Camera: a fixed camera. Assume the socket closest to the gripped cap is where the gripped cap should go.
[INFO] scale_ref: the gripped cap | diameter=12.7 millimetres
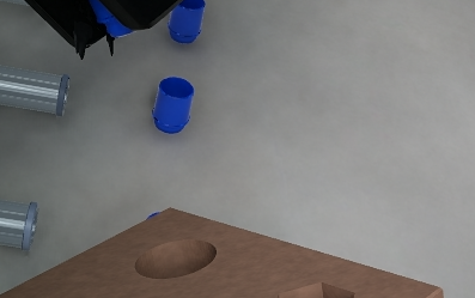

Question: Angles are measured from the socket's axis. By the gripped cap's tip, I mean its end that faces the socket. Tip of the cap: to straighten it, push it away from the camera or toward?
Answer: Away

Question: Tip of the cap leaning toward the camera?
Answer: Yes

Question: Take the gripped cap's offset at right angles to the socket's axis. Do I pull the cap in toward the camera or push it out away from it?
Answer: Pull it in toward the camera, 8 mm.

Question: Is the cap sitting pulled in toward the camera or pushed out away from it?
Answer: Pushed out away from the camera, 8 mm.

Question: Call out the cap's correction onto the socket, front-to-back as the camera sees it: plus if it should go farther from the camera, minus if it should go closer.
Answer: -8 mm

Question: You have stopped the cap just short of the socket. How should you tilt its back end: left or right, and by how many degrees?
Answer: Right, 15°

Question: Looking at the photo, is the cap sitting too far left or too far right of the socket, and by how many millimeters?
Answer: Too far right, 1 mm

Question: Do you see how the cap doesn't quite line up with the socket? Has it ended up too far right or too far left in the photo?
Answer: It's ended up too far right.
